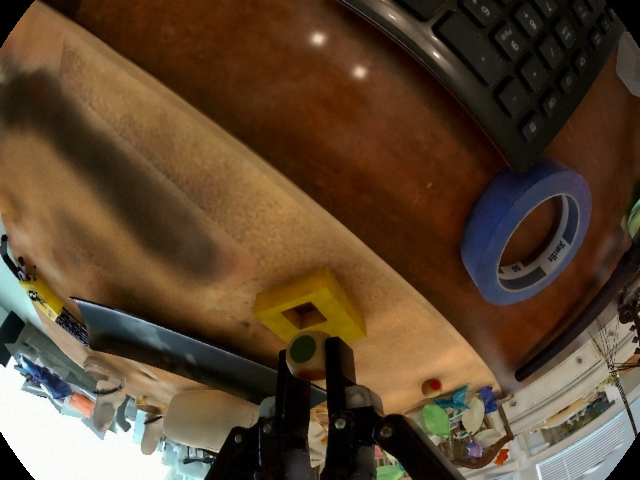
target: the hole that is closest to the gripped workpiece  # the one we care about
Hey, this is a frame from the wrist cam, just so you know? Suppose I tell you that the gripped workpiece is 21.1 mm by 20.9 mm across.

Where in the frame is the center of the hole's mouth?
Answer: [304, 316]
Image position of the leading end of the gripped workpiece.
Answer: [313, 338]
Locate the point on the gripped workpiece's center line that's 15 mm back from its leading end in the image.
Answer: [313, 364]
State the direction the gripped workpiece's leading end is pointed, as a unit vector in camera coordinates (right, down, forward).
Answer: [-0.01, -0.64, 0.76]
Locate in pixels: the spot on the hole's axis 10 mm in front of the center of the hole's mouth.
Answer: [303, 329]
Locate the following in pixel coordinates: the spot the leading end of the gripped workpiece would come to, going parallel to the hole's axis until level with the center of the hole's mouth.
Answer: [313, 306]
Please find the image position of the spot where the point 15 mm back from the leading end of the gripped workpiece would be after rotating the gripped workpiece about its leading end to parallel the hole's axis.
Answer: [313, 363]
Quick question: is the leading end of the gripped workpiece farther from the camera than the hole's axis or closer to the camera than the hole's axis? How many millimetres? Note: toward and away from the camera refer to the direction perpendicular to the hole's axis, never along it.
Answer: 10.6 mm closer
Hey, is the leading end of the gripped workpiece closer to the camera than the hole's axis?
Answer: Yes
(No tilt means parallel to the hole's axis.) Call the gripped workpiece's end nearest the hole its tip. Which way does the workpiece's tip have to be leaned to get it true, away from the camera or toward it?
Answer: Away
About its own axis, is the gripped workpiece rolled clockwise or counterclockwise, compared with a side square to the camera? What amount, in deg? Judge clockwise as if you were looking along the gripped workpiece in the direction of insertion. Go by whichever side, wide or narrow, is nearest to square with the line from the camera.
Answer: 29° counterclockwise
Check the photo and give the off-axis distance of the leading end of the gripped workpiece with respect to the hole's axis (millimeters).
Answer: 11.9
